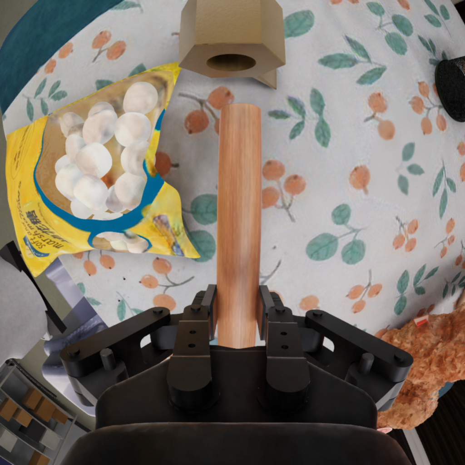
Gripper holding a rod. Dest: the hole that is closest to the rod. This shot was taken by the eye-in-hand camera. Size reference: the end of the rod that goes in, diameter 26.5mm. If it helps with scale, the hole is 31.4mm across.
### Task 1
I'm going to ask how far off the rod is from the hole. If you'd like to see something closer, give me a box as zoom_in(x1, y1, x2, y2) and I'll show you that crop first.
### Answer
zoom_in(110, 0, 400, 290)
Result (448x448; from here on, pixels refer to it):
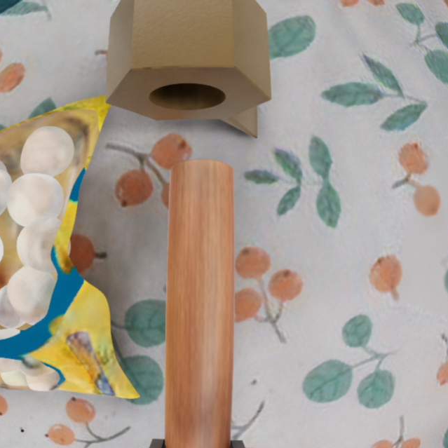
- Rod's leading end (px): (202, 171)
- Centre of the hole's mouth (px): (187, 97)
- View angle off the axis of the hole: 67°
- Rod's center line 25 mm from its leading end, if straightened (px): (202, 229)
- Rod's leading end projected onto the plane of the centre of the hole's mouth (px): (202, 99)

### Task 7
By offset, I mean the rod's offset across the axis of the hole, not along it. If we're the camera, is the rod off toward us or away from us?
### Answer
away from us

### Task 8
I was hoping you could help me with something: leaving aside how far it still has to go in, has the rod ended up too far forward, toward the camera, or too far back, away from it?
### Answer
back

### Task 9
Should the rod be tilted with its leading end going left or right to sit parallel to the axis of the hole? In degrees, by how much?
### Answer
0°

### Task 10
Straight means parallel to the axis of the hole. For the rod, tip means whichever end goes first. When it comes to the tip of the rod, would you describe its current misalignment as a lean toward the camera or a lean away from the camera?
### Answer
Away
